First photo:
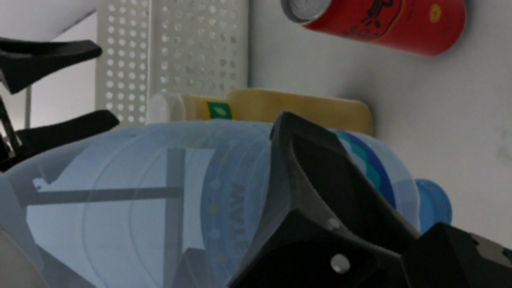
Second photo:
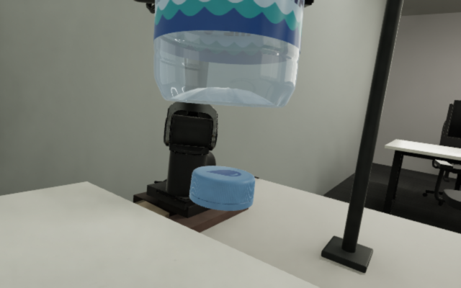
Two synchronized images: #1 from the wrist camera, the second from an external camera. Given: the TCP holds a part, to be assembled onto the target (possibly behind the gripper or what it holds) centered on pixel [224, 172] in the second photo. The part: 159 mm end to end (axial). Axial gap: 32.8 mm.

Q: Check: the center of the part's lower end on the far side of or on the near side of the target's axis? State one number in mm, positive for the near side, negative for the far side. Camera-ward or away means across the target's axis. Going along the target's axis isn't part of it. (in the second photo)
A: 1.8
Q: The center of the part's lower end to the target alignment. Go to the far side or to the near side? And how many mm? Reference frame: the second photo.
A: 1.8 mm to the far side
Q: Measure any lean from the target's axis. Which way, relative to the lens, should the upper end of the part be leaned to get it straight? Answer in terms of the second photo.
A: Toward the lens
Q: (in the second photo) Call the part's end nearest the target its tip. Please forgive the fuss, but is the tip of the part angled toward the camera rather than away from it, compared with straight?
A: Yes
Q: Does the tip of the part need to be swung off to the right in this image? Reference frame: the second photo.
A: No.
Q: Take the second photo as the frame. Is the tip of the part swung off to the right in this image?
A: Yes.
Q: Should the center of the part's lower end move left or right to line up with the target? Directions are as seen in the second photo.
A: Right
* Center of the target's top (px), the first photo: (405, 212)
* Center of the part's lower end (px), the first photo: (362, 208)
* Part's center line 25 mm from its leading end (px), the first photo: (322, 211)
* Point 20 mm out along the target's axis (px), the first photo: (378, 214)
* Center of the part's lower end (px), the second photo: (223, 104)
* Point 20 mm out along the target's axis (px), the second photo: (229, 132)
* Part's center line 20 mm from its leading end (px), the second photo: (226, 60)
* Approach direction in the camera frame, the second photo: [-0.12, 0.98, 0.14]
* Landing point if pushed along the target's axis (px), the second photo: (216, 172)
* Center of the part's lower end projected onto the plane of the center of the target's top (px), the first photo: (409, 205)
